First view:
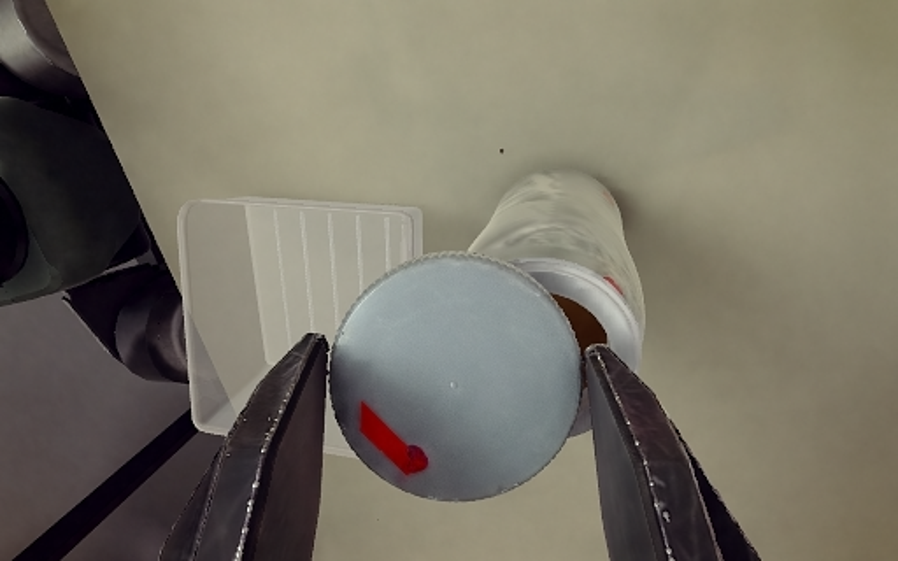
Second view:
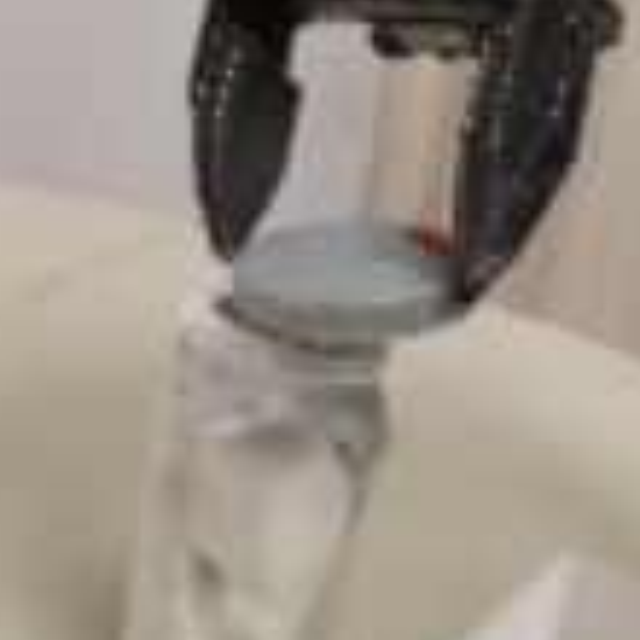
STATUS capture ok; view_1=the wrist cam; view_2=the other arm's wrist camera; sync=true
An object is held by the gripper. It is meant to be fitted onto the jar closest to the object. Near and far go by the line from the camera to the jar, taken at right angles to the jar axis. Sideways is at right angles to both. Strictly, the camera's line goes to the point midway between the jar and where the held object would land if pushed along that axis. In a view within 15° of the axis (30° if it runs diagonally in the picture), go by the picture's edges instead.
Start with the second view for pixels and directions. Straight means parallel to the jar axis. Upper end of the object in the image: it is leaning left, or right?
left
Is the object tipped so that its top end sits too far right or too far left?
left
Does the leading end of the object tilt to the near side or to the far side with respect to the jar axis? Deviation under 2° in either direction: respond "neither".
far side
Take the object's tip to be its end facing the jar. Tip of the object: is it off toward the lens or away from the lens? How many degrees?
Away from the lens, 9°
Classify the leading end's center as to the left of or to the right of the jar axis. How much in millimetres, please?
13.2 mm right
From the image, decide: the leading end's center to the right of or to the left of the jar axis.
right
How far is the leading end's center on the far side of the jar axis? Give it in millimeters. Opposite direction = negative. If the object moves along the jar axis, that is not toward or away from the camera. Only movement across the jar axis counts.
-8.8
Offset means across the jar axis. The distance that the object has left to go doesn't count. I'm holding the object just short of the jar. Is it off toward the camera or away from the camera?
It's off toward the camera.
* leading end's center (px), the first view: [455, 370]
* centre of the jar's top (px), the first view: [534, 361]
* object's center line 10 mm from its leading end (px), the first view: [453, 385]
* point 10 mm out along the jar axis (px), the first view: [530, 385]
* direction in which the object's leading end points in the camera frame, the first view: [0.05, -0.12, 0.99]
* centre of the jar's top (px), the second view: [288, 316]
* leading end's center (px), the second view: [356, 295]
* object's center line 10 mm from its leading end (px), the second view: [351, 250]
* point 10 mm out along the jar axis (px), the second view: [295, 273]
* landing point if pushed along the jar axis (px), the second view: [347, 341]
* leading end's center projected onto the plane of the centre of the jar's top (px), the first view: [465, 347]
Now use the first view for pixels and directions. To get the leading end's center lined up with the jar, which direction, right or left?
right
